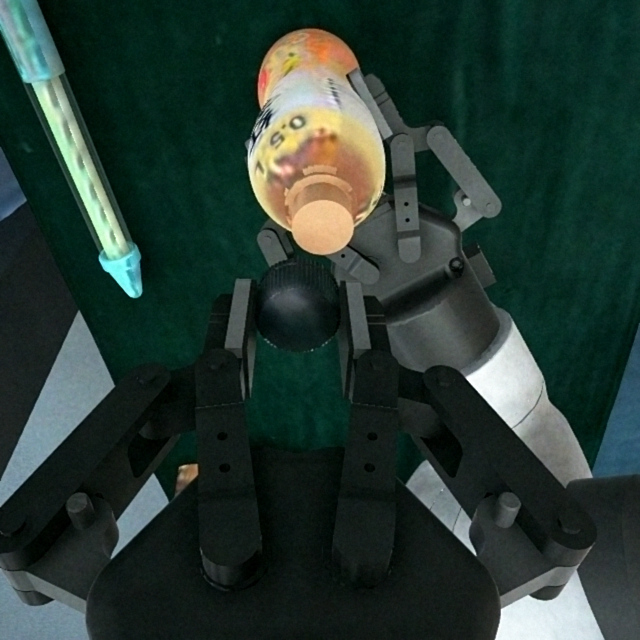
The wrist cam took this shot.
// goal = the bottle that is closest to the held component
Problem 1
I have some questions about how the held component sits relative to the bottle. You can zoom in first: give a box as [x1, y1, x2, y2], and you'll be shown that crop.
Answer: [190, 190, 410, 410]
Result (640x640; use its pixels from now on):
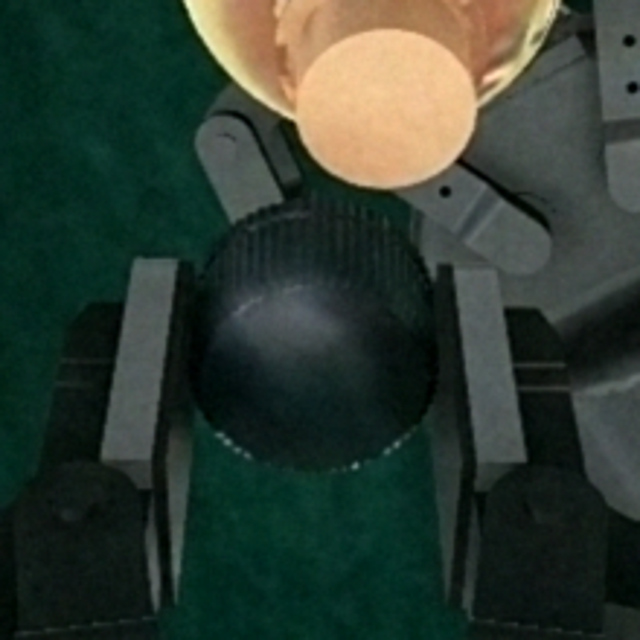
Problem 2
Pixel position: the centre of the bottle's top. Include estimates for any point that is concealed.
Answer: (386, 111)
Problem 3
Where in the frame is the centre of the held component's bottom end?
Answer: (314, 302)
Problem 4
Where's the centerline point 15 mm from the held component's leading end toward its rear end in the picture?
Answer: (314, 372)
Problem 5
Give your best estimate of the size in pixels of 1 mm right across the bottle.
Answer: 7.3
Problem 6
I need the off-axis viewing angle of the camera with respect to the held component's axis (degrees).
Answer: 32.8 deg
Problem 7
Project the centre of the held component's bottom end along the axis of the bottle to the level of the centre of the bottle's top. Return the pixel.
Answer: (311, 159)
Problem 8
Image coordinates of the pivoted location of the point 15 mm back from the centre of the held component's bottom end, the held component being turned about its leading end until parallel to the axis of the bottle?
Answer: (315, 379)
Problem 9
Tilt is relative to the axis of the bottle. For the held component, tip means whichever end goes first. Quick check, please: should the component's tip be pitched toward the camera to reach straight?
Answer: Yes
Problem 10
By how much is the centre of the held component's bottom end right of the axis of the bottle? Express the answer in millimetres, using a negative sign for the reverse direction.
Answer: -10.6
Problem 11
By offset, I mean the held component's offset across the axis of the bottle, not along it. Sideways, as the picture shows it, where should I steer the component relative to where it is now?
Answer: Further right
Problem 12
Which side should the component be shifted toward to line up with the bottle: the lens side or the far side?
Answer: the lens side
